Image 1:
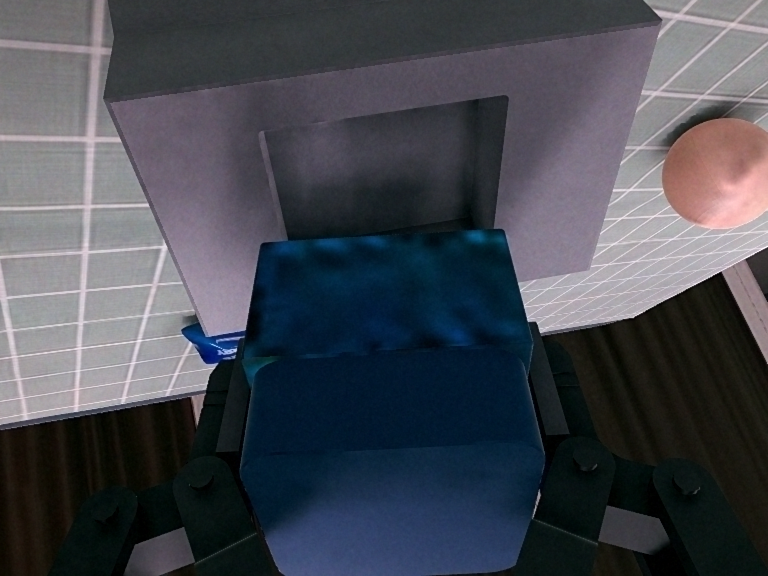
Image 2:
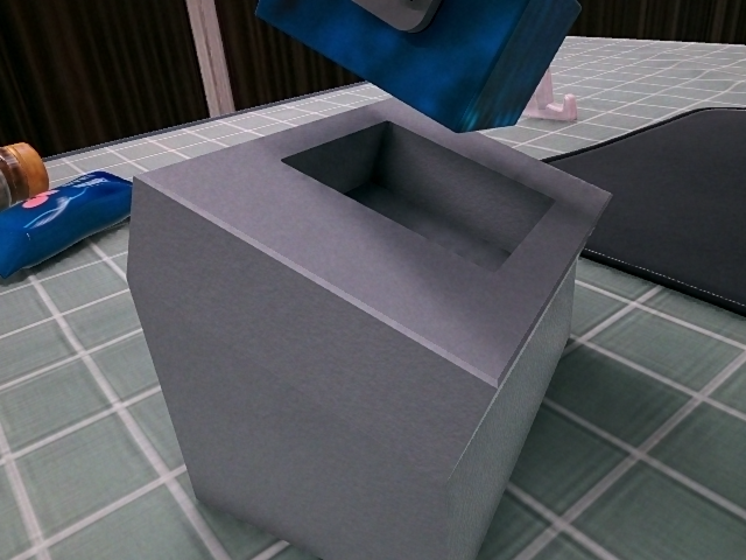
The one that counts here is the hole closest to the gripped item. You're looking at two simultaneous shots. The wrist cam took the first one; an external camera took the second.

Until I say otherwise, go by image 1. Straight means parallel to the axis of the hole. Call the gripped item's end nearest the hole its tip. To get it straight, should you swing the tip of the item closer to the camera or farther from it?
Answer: closer
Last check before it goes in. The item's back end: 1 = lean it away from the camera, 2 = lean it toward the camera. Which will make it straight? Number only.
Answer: 1
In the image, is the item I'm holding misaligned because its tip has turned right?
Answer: Yes
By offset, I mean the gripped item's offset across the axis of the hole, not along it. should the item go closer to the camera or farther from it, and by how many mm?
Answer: closer to the camera, 20.8 mm
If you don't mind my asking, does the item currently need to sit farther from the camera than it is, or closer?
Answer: closer
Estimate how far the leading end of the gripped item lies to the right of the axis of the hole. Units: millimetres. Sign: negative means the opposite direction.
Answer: -8.7
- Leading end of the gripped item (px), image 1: [387, 318]
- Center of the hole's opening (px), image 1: [390, 208]
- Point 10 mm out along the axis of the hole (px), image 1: [397, 232]
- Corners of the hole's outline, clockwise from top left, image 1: [256, 131], [509, 94], [489, 265], [296, 298]
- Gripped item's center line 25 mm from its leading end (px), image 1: [390, 388]
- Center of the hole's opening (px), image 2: [430, 182]
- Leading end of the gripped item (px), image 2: [399, 76]
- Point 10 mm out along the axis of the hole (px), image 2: [442, 150]
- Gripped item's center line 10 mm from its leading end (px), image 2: [414, 42]
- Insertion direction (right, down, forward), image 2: [-0.27, 0.80, 0.54]
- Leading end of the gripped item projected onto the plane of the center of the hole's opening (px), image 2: [377, 147]
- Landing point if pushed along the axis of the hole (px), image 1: [374, 263]
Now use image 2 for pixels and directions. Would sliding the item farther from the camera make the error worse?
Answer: Yes
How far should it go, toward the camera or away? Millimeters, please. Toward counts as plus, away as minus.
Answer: +12.9 mm
